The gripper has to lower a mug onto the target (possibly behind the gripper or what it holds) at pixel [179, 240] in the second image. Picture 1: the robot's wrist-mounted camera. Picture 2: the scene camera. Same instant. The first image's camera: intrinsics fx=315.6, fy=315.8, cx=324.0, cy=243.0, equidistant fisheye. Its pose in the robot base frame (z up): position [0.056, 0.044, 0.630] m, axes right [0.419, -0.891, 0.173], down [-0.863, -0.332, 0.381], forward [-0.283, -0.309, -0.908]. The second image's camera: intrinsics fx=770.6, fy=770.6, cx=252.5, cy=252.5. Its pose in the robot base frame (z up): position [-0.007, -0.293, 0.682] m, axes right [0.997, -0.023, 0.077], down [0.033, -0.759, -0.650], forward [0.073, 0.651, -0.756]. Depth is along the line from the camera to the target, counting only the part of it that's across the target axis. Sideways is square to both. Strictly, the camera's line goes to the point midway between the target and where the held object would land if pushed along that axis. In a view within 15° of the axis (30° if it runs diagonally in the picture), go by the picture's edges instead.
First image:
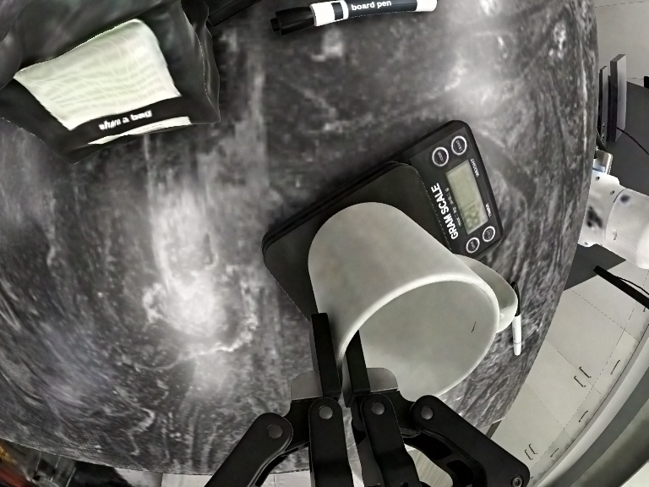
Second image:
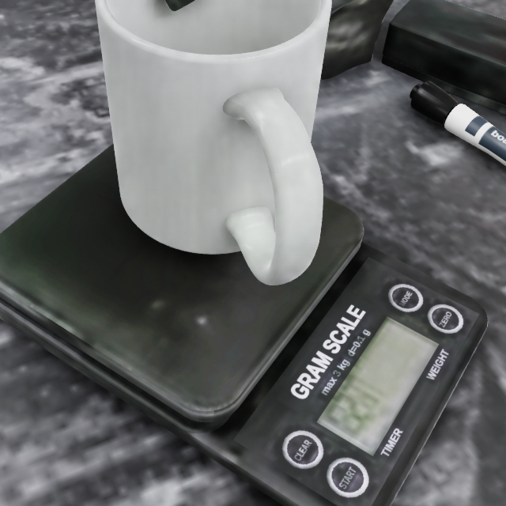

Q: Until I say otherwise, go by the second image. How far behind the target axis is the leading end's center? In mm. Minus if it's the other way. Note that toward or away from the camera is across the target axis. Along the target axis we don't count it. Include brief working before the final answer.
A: The second image: leading end at (211, 187), target at (179, 240)
The first image: leading end at (365, 257), target at (374, 273)
Let g be the gap along the axis, d the offset away from the second image's camera, and s the offset to the right in the second image
s ≈ 13.4 mm
In the second image it looks 23.4 mm out along the axis: 0.66 g + 0.75 d - 0.02 s = 23.4
In the first image it looks -12.3 mm out along the axis: 0.56 g - 0.71 d - 0.44 s = -12.3
Solving: g = 13.5 mm, d = 19.7 mm
Answer: 19.7
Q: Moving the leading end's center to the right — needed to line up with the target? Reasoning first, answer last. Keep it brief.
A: Leading end at (211, 187), target at (179, 240)
Gap along the axis ≈ 13.4 mm
Pushed straight on, it lands at (210, 208)
Its miss has a component of 30.4 px to the right
Scale that way ≈ 2.26 px/mm
Offset = 30.4 / 2.26 = 13.5 mm
Answer: no
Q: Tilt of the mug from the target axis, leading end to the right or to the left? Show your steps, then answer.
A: Leading end at (211, 187)
50 mm back along its center line: (213, 96)
If it were straight, that would be at (216, 95)
The difference has a component of 3.6 px to the left
At about 2.57 px/mm, that's 3.6 / 2.57 = 1.4 mm
Its rear end leans asin(1.4 / 50) = 2° that way, so its leading end points to the right
Answer: right
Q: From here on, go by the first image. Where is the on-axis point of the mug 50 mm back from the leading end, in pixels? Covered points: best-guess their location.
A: (390, 297)
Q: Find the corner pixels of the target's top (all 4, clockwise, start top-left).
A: (253, 254), (412, 156), (464, 285), (341, 361)
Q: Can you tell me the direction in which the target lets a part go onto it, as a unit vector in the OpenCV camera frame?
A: [-0.17, -0.38, 0.91]
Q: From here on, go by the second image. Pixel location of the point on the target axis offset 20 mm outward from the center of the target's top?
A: (179, 208)
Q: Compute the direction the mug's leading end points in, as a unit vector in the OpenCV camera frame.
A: [-0.05, 0.65, 0.76]
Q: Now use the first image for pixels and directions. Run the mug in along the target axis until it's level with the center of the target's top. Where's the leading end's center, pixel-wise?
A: (360, 249)
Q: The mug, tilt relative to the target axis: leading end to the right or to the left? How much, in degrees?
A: right, 1°
